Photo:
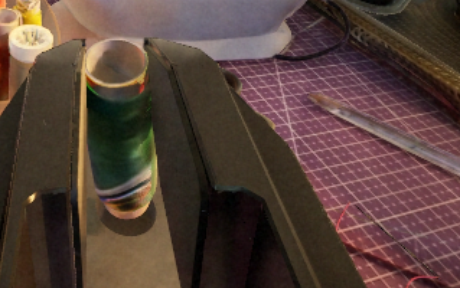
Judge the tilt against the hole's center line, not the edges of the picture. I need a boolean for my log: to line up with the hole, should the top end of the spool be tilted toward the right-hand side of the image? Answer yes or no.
yes
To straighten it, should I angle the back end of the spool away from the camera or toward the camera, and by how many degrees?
Away from the camera, 13.6 degrees
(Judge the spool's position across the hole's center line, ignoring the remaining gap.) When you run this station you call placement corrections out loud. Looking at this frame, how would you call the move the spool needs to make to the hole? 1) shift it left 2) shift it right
2
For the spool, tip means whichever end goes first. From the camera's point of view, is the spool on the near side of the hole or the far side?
The near side.
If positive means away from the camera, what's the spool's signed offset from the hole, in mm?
-4.3 mm
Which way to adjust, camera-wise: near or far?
Far.
